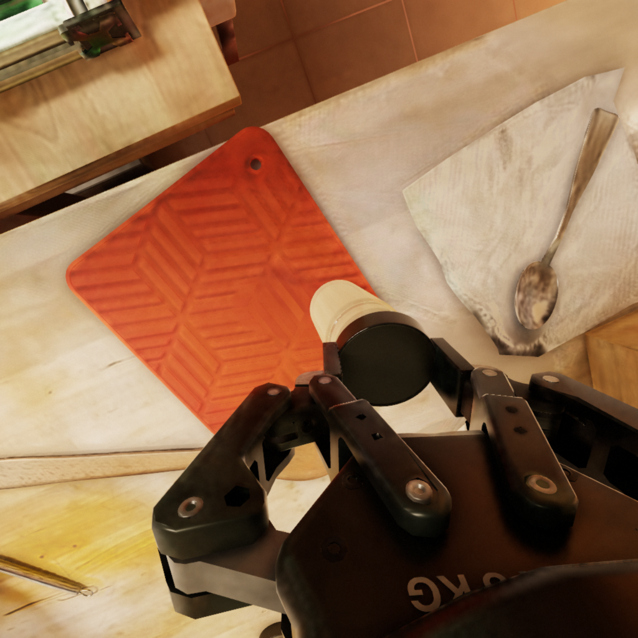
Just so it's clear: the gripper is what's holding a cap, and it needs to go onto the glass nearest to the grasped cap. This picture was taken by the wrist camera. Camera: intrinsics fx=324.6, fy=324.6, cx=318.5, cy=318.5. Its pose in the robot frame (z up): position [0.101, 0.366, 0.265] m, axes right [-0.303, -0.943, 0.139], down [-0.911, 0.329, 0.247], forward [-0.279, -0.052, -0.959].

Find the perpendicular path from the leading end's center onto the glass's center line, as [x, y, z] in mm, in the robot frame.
[0.5, 0.8, 0.0]
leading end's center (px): (381, 354)

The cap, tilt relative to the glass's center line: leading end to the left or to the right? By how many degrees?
6 deg right

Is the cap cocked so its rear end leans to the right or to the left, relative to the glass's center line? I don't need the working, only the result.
left
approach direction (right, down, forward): [-0.14, -0.25, 0.96]

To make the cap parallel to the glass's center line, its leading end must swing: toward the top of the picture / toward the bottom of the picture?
down

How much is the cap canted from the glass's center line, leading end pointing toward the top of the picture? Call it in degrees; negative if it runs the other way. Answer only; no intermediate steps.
13
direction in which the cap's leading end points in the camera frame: [-0.02, -0.46, 0.89]
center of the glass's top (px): (375, 348)
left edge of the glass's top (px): (333, 350)
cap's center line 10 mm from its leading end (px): (385, 365)
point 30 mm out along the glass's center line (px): (395, 371)
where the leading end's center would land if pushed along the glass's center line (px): (376, 349)
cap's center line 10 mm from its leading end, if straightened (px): (387, 361)

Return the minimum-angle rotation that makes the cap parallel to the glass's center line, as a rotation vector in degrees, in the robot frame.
[10, 11, 0]

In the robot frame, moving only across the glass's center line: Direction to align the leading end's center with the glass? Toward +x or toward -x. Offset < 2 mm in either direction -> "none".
none
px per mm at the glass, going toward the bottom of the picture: 1.8
